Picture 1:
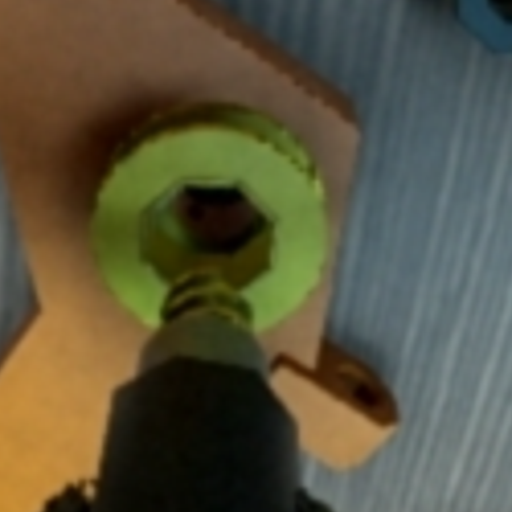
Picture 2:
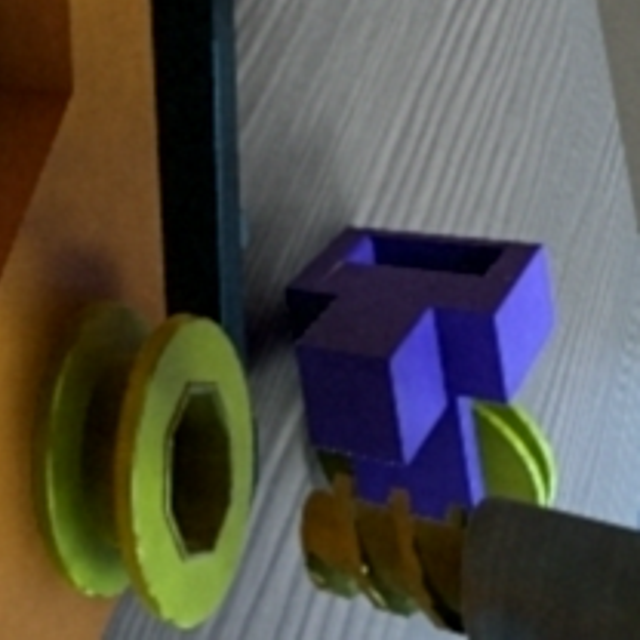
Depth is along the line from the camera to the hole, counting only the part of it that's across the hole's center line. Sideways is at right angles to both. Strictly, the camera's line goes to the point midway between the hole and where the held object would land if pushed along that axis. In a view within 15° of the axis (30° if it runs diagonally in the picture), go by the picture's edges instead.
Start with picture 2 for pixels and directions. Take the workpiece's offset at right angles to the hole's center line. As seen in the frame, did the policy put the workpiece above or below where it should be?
Below

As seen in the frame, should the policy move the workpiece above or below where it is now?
Above

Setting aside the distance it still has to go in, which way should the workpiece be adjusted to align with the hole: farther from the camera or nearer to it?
Farther

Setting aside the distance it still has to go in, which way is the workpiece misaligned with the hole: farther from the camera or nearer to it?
Nearer

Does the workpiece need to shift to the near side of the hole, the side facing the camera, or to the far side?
far
